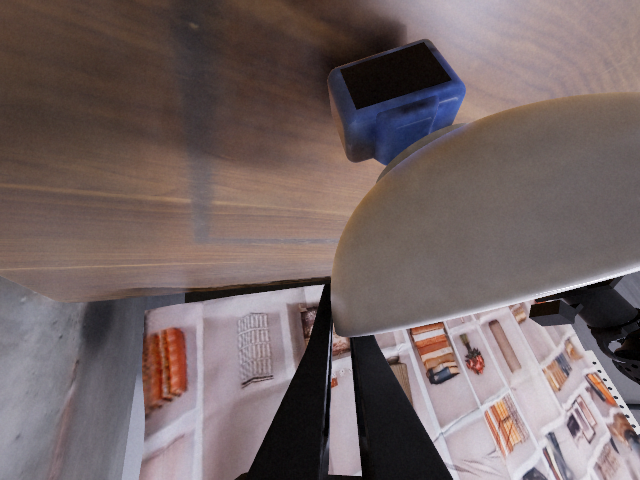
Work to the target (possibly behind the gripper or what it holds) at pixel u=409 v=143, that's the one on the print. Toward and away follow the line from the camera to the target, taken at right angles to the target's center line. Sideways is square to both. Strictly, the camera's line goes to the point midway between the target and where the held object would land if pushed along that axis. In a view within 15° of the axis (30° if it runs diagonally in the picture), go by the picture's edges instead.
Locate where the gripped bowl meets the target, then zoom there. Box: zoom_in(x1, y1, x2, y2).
zoom_in(280, 90, 540, 350)
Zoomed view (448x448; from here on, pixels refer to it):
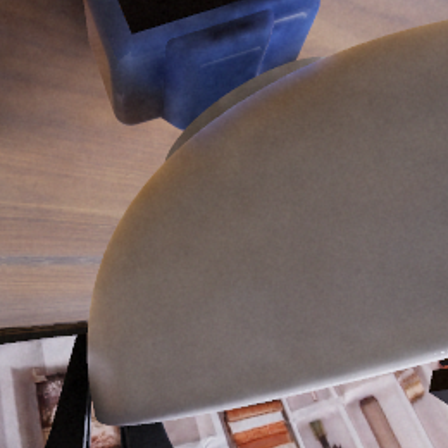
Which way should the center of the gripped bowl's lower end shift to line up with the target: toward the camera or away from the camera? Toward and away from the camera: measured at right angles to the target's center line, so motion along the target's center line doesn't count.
Toward
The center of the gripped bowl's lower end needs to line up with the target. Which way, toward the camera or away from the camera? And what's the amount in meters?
0.0050 m toward
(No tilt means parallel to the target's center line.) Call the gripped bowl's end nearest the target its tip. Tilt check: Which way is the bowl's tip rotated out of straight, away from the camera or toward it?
The tip is rotated 7.1° toward the camera.
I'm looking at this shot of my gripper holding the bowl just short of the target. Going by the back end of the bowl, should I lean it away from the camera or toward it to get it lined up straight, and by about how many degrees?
Toward the camera, 7.1°
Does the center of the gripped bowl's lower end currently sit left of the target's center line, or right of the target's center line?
Right
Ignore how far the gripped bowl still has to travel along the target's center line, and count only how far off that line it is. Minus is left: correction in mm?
-0.8 mm
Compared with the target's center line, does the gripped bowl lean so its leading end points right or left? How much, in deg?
1.6° left
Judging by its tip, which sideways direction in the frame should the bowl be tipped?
Right
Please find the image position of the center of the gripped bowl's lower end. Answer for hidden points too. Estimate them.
[248, 134]
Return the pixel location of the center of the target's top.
[222, 92]
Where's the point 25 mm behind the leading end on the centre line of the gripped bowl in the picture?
[287, 202]
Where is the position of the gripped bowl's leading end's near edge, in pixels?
[227, 93]
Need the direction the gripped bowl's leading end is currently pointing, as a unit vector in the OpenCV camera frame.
[-0.30, -0.89, 0.33]
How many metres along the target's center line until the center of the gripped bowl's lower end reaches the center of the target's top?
0.0151 m
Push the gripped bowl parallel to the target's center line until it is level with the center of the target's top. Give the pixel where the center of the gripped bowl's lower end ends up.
[229, 99]
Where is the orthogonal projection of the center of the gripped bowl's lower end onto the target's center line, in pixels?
[241, 127]
